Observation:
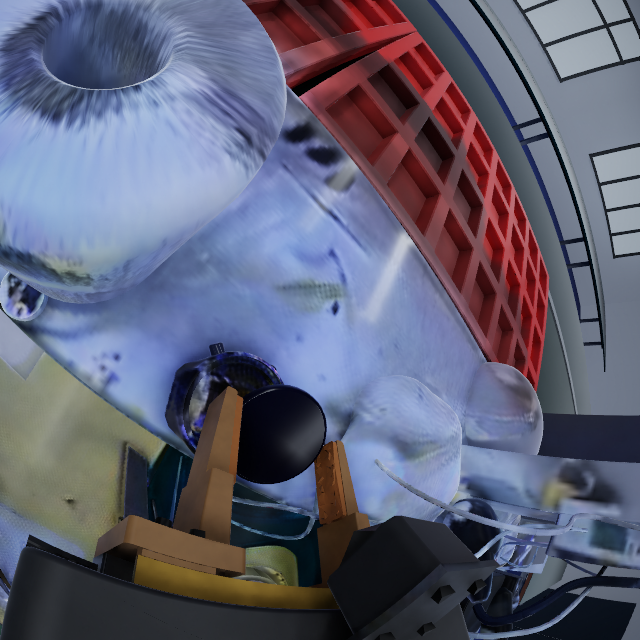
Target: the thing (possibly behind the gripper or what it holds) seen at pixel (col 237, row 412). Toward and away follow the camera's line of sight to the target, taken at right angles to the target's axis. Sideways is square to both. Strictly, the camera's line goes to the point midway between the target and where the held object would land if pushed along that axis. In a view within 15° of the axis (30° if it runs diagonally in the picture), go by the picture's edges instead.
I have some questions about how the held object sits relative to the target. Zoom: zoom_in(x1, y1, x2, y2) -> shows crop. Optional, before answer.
zoom_in(120, 310, 380, 570)
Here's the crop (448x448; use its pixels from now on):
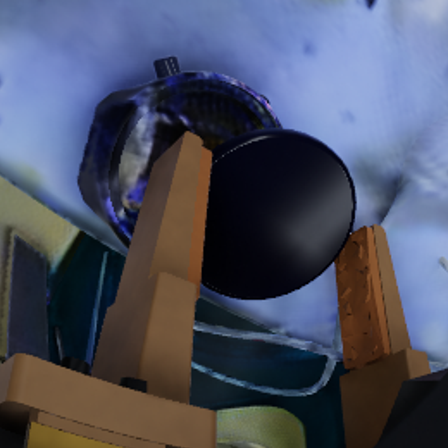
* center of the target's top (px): [201, 176]
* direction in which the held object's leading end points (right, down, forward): [-0.44, -0.14, 0.89]
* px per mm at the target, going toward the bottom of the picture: 4.3
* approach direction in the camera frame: [-0.62, 0.07, 0.78]
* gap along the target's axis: 8 mm
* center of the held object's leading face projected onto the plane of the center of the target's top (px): [250, 210]
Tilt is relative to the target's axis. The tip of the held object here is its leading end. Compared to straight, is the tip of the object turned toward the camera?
No
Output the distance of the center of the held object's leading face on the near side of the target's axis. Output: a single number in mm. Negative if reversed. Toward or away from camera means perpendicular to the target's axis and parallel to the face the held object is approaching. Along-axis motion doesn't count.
-16
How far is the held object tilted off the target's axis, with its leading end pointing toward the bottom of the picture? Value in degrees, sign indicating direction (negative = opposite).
-17
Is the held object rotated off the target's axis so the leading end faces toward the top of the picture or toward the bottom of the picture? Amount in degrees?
up, 17 degrees
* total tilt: 17 degrees
